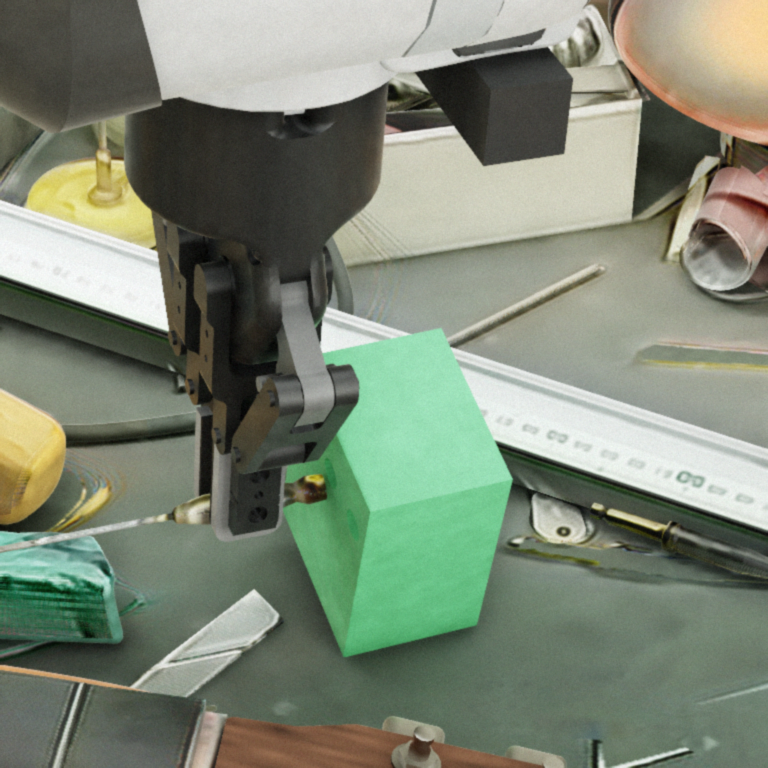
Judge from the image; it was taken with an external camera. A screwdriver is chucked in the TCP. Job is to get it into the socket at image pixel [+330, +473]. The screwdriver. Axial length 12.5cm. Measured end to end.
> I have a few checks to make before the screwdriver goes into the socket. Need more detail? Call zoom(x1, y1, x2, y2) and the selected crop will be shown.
zoom(270, 440, 370, 540)
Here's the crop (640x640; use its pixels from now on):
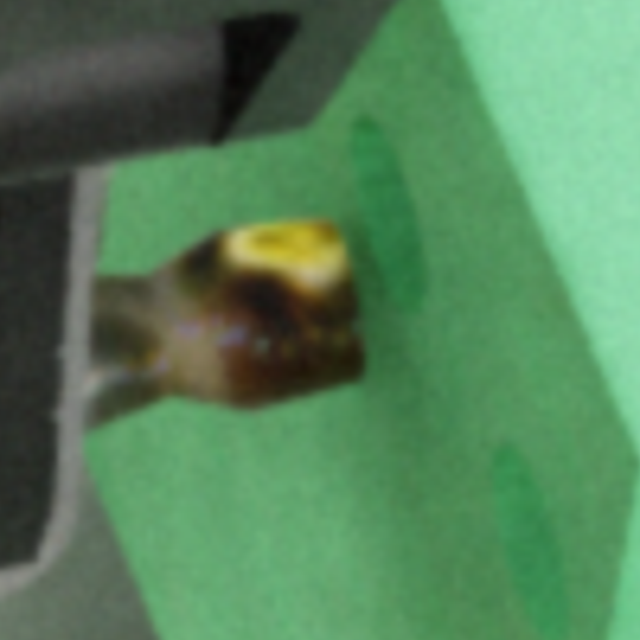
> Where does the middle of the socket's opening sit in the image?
(388, 215)
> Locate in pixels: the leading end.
(356, 296)
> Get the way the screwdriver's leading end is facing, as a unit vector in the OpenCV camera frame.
[0.93, -0.17, 0.32]
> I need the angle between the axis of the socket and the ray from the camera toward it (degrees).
74 degrees
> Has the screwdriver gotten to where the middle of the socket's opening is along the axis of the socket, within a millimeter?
Yes
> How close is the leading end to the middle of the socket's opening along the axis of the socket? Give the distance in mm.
0.5 mm
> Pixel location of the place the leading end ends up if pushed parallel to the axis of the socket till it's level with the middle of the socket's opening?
(365, 294)
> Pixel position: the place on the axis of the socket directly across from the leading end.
(379, 217)
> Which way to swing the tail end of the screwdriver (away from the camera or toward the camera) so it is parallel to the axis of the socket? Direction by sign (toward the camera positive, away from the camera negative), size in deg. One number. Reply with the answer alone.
-1
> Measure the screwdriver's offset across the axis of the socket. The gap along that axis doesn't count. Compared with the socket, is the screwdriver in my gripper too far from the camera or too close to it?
It's too far from the camera.
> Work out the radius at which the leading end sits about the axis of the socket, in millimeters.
8.1 mm
